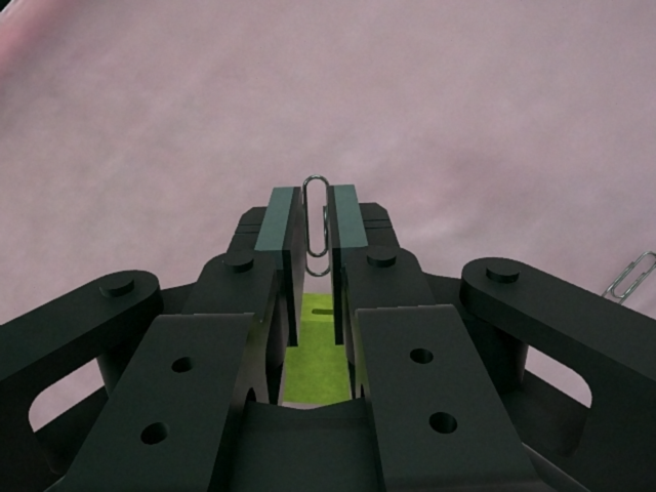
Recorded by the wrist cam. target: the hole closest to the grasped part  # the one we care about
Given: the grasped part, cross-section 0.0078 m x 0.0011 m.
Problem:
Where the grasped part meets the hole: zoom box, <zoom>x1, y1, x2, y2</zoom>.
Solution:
<zoom>180, 170, 400, 390</zoom>
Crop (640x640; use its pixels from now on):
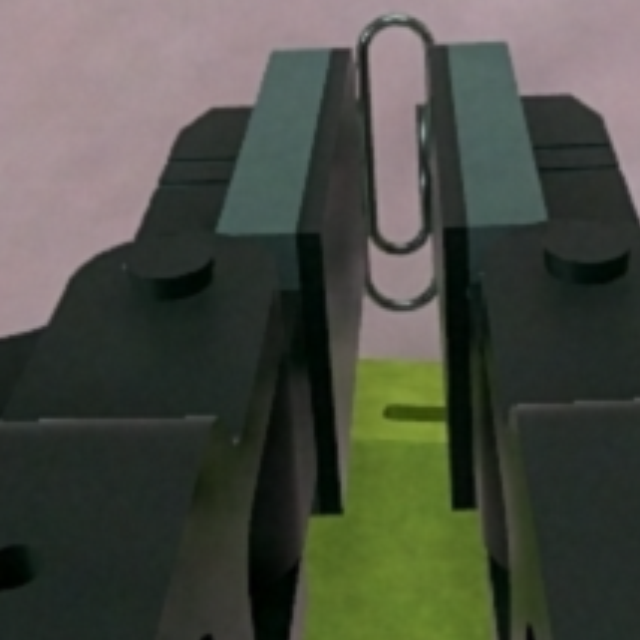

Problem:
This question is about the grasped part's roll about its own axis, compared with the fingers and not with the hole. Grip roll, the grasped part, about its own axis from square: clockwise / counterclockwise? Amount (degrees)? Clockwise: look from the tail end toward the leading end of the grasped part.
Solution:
Counterclockwise, 1°

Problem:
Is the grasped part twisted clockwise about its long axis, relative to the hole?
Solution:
No

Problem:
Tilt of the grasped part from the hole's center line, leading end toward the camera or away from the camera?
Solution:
Toward

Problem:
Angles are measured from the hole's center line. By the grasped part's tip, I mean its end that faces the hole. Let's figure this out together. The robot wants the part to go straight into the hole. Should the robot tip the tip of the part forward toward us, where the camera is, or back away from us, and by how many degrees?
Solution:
Back away from us, 3 degrees.

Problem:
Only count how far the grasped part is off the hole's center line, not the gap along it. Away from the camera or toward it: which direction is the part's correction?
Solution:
Away from the camera.

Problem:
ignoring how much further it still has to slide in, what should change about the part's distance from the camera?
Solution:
make it farther
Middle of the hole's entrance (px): [429, 414]
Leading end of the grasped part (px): [403, 311]
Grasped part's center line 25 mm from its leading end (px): [391, 52]
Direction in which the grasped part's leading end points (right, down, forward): [0.03, 0.92, 0.39]
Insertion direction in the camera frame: [0.03, 0.90, 0.44]
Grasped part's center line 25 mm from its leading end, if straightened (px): [392, 57]
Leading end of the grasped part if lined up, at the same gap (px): [424, 276]
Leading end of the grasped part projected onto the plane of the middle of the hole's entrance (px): [409, 453]
